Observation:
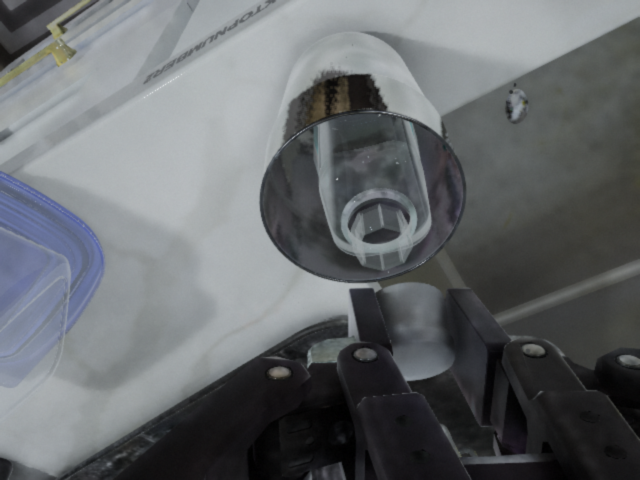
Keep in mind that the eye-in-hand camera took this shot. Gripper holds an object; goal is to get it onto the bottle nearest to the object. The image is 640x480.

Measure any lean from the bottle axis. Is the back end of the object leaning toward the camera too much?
No
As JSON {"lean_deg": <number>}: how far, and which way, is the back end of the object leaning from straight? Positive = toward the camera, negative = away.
{"lean_deg": -14}
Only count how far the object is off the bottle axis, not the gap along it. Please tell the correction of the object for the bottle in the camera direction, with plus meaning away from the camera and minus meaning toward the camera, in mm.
-10.1 mm
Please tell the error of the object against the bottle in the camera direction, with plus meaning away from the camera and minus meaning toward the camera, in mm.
+10.1 mm
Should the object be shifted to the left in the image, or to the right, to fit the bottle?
It should be shifted to the left.
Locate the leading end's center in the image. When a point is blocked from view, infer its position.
(404, 304)
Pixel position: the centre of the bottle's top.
(383, 248)
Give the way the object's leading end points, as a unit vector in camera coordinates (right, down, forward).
[-0.05, -0.78, 0.63]
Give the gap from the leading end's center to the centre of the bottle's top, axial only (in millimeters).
14.8 mm
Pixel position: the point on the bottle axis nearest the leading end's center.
(388, 280)
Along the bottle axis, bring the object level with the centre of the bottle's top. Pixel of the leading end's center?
(398, 271)
